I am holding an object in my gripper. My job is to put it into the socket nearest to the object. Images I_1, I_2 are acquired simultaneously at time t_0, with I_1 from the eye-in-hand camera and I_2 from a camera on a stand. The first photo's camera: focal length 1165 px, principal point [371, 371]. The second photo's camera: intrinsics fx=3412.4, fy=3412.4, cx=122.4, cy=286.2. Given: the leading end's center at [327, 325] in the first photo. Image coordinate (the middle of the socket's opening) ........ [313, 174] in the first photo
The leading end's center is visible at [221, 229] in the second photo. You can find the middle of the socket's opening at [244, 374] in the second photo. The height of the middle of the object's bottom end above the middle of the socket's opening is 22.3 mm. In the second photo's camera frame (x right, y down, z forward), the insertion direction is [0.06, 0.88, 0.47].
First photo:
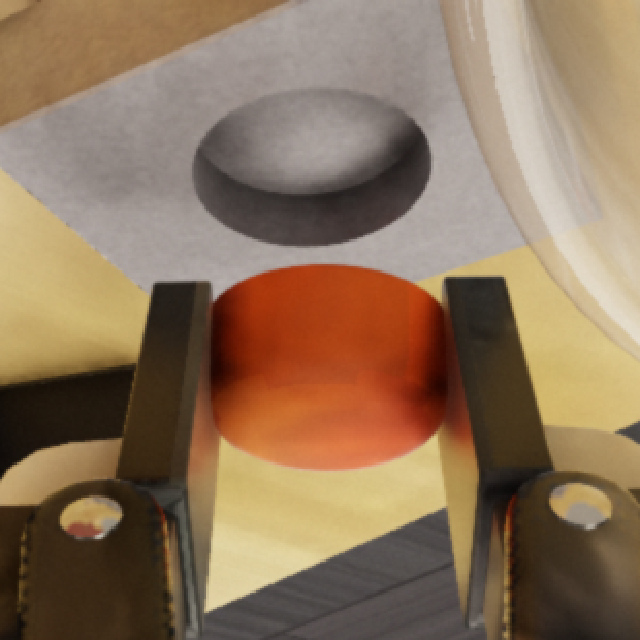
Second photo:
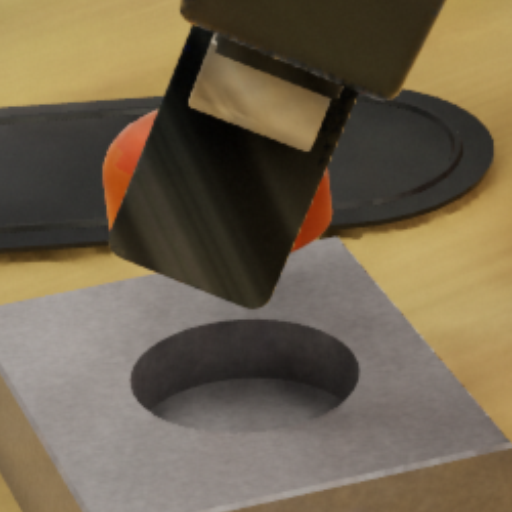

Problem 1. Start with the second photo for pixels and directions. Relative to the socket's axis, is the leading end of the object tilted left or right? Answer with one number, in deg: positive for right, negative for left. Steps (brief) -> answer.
Leading end at [221, 229]
10 mm back along its center line: [213, 159]
If it were straight, that would be at [218, 161]
The difference has a component of 4.6 px left
At about 7.6 px/mm, that's 4.6 / 7.6 = 0.6 mm
Its tail end leans asin(0.6 / 10) = 3° that way, so its leading end points right
Answer: +3
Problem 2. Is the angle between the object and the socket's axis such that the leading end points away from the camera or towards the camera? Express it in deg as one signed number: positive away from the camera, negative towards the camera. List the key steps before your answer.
If it were straight, the object would be seen about 63° from end-on
It's seen about 68° from end-on
Its tail end leans 68 - 63 = 5° away from the camera, so its leading end points towards the camera
Answer: -5
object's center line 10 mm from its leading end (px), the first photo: [326, 399]
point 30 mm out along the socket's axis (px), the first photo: [330, 371]
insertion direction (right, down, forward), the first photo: [-0.09, -0.86, 0.51]
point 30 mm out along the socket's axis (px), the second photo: [234, 176]
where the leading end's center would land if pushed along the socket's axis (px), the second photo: [229, 375]
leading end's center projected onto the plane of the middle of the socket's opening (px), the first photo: [315, 183]
